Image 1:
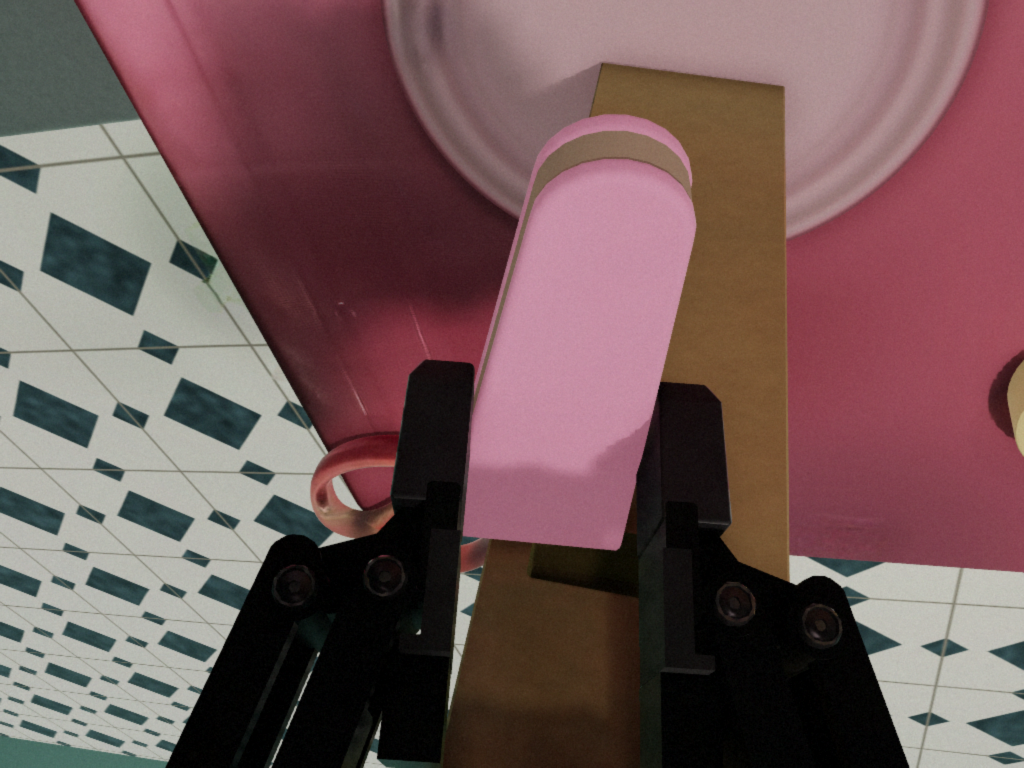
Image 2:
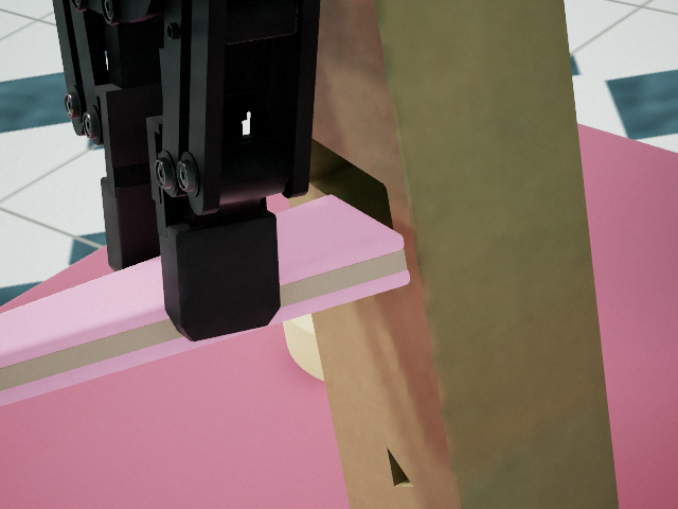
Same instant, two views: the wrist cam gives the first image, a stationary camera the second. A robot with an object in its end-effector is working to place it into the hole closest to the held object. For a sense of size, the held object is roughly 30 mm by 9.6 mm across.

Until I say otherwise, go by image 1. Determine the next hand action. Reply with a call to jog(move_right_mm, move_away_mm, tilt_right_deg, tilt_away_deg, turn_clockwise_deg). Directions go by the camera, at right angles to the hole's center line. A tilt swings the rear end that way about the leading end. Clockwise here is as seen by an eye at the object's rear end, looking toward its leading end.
jog(16.9, -2.1, -5, 3, 8)
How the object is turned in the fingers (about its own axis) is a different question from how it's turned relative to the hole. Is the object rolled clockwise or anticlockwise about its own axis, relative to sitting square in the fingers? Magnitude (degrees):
Clockwise, 1 deg
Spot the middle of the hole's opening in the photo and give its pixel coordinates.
[624, 562]
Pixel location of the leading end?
[531, 518]
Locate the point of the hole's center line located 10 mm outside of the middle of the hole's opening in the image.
[632, 533]
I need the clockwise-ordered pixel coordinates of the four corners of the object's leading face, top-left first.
[446, 485], [618, 502], [619, 553], [440, 536]
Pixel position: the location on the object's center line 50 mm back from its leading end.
[581, 339]
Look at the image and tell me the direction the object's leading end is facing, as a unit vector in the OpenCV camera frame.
[-0.11, 0.57, 0.81]
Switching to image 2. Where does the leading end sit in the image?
[372, 236]
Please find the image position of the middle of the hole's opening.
[345, 184]
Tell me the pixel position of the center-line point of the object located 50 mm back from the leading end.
[113, 321]
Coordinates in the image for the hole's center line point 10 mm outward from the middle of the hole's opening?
[300, 203]
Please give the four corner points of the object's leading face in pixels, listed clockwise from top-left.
[333, 191], [404, 233], [412, 284], [342, 238]
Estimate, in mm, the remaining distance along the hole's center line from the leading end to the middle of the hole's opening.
4.9 mm
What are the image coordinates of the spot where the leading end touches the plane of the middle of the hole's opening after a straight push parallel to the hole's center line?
[394, 226]
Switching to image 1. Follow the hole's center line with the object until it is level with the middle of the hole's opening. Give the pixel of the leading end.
[530, 533]
